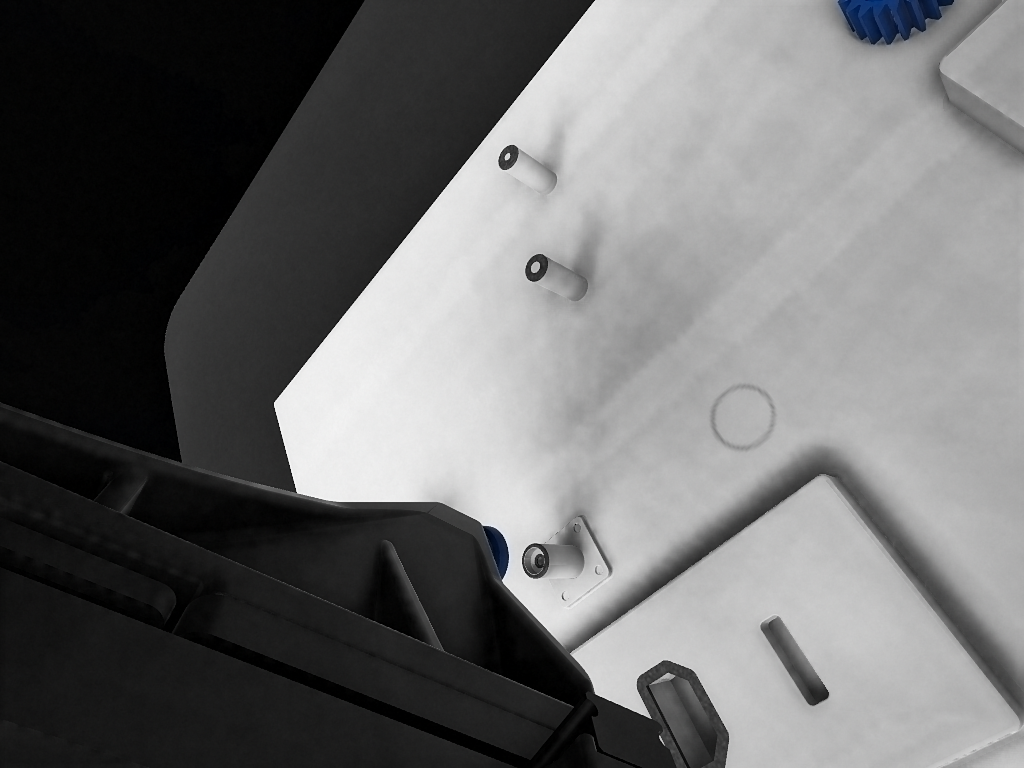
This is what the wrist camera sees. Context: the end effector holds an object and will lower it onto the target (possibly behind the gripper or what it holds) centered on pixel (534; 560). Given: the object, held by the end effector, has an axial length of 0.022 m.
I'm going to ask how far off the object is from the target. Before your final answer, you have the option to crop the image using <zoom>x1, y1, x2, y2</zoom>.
<zoom>430, 500, 560, 630</zoom>
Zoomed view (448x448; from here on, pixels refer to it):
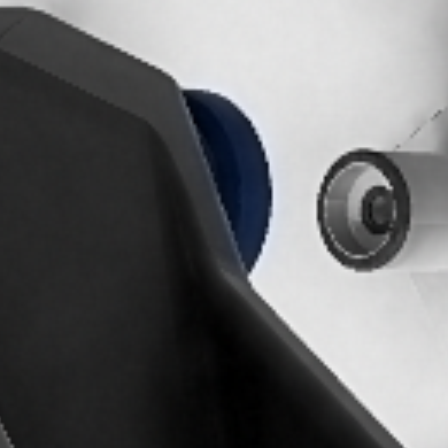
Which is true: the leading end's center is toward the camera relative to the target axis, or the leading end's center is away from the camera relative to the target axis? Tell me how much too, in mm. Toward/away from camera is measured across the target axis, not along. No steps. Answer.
4.6 mm away
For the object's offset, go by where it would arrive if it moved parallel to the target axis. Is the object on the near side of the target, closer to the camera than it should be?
No
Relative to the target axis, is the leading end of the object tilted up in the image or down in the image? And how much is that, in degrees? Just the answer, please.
1° down
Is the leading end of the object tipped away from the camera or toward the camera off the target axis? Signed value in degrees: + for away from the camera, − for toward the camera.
0
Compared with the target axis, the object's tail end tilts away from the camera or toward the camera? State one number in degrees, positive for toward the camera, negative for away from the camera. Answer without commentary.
0
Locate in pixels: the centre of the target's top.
[359, 209]
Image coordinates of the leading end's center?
[196, 199]
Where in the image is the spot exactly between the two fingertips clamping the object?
[25, 144]
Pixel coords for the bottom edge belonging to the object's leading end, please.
[192, 310]
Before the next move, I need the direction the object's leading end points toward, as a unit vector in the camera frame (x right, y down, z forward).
[0.66, 0.21, 0.72]
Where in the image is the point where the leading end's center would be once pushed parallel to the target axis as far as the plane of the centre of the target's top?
[310, 201]
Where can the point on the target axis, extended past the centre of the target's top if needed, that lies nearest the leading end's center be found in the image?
[246, 207]
